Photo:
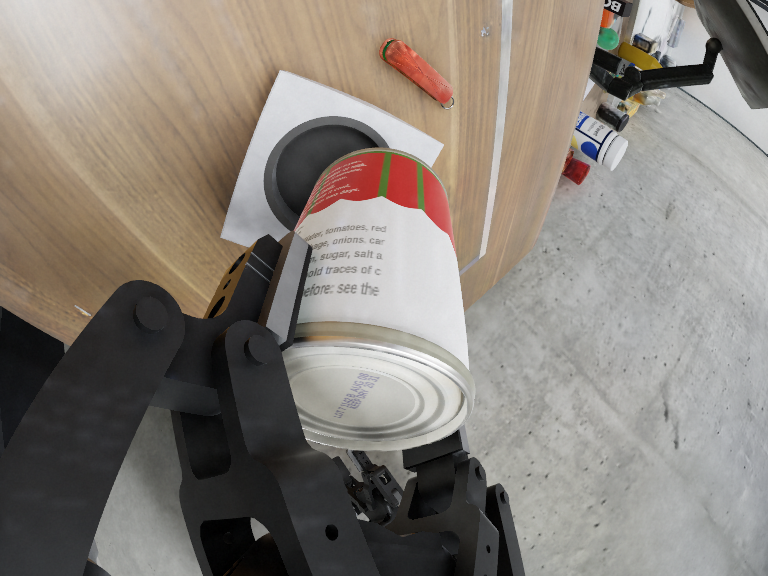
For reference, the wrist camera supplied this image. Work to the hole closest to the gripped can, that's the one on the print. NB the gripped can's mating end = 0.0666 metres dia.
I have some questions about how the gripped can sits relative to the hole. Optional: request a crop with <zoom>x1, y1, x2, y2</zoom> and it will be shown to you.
<zoom>200, 40, 600, 440</zoom>
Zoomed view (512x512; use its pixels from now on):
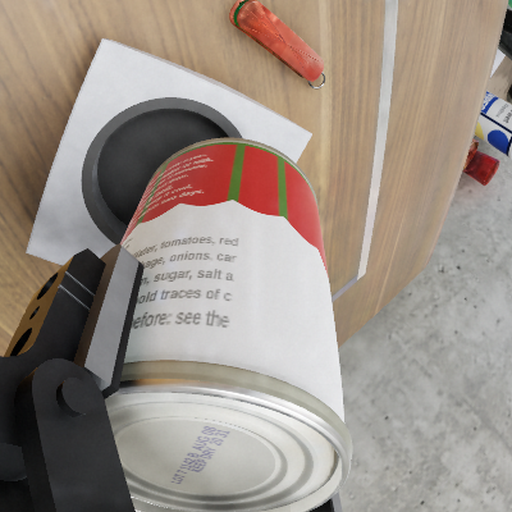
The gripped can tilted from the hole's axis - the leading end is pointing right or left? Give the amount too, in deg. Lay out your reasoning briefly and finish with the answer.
Leading end at (230, 219)
50 mm back along its center line: (216, 310)
If it were straight, that would be at (253, 285)
The difference has a component of 40.5 px left
At about 3.55 px/mm, that's 40.5 / 3.55 = 11.4 mm
Its rear end leans asin(11.4 / 50) = 13° that way, so its leading end points right
Final answer: 13° right
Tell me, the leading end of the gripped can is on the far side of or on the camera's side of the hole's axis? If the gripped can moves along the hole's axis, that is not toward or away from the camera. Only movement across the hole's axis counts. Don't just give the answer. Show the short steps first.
Leading end at (230, 219), hole at (167, 182)
Gap along the axis ≈ 40.6 mm
Pushed straight in, it lands at (218, 187)
Its miss has a component of 14.1 px away from the camera
Scale that way ≈ 2.08 px/mm
Offset = 14.1 / 2.08 = 6.8 mm
Final answer: Far side
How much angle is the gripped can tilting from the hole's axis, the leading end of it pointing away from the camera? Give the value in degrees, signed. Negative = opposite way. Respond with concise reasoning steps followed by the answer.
If it were straight, the gripped can would be seen about 23° from end-on
It's seen about 32° from end-on
Its rear end leans 32 - 23 = 9° away from the camera, so its leading end points towards the camera
Final answer: -9
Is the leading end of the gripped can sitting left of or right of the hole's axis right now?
Right
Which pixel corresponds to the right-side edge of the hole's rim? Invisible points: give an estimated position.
(242, 168)
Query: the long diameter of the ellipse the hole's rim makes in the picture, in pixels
151
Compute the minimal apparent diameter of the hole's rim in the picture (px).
142
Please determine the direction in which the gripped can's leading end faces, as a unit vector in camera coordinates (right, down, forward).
[0.07, -0.70, 0.71]
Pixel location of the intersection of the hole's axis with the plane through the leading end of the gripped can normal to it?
(168, 214)
